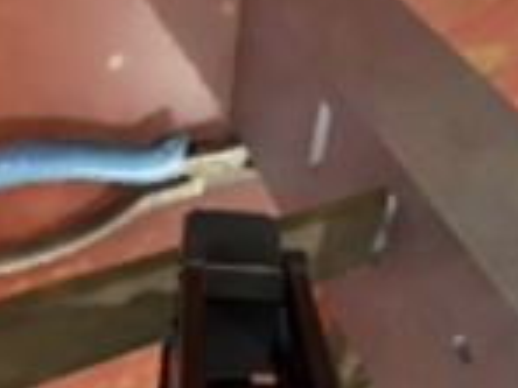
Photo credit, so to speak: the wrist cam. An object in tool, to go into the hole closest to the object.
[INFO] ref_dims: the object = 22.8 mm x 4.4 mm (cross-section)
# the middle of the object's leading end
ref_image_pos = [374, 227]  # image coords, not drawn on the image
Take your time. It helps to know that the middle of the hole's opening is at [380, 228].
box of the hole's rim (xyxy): [365, 184, 396, 270]
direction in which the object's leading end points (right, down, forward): [0.83, -0.12, 0.55]
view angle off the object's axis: 55°
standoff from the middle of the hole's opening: 3.1 mm
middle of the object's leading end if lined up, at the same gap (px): [369, 231]
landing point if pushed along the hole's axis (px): [386, 224]
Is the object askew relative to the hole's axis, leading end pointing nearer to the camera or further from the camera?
further
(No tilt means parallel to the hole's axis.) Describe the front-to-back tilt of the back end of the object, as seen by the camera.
Leaning toward the camera
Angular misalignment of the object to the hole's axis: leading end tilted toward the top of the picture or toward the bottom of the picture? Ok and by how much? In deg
3° up
